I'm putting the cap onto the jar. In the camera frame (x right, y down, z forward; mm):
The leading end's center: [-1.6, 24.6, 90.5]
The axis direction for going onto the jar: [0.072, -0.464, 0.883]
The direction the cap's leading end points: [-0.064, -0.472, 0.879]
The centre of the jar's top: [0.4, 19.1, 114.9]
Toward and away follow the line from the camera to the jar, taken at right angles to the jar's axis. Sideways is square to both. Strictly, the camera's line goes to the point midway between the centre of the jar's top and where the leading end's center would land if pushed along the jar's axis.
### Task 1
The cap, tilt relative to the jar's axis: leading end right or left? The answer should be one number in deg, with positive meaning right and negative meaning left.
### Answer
-8
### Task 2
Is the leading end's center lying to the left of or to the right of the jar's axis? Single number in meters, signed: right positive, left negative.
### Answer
-0.0009
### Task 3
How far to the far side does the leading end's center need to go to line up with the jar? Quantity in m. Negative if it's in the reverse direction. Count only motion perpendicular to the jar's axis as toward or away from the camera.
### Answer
0.0065
